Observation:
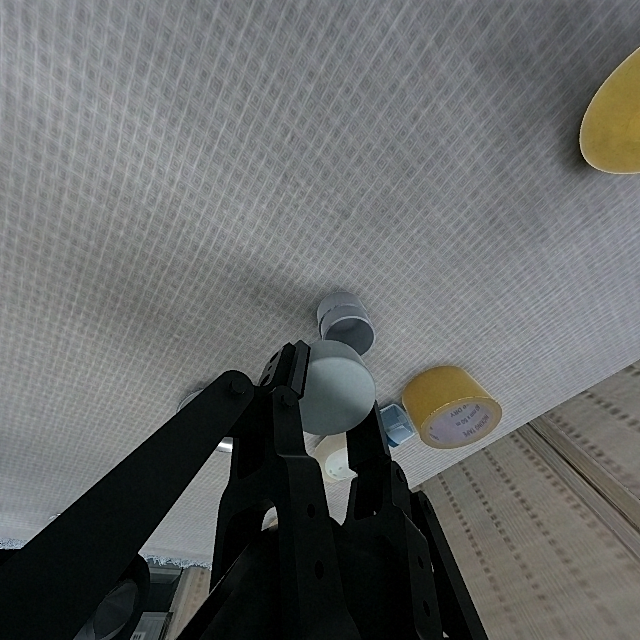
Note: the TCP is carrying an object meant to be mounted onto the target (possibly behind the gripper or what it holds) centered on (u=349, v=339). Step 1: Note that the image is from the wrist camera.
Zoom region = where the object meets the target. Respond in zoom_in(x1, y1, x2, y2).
zoom_in(230, 260, 410, 440)
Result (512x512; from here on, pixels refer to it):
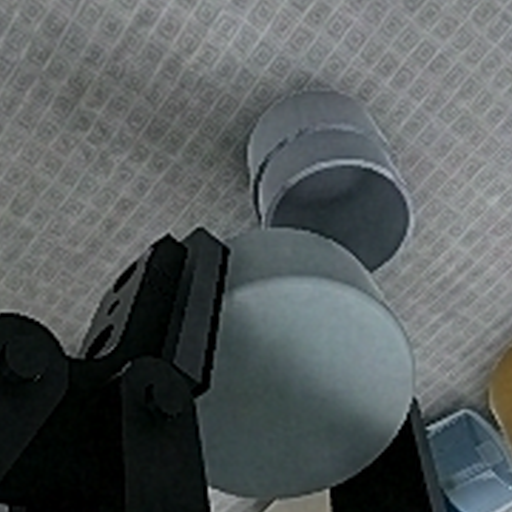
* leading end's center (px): (271, 331)
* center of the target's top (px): (339, 227)
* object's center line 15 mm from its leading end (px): (281, 374)
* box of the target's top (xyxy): [265, 160, 414, 286]
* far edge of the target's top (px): (350, 285)
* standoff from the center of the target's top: 41.5 mm
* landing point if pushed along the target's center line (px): (258, 229)
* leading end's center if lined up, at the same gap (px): (374, 327)
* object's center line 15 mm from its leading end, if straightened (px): (277, 384)
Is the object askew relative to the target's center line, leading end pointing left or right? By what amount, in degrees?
5 degrees left
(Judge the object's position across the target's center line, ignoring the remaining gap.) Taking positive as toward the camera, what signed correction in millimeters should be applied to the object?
-5.5 mm
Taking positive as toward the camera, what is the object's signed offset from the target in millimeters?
+5.5 mm
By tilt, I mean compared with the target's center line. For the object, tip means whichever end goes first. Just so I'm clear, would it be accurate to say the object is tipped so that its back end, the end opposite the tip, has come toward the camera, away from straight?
Yes
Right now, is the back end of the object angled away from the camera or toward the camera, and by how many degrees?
Toward the camera, 9 degrees
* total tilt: 10 degrees
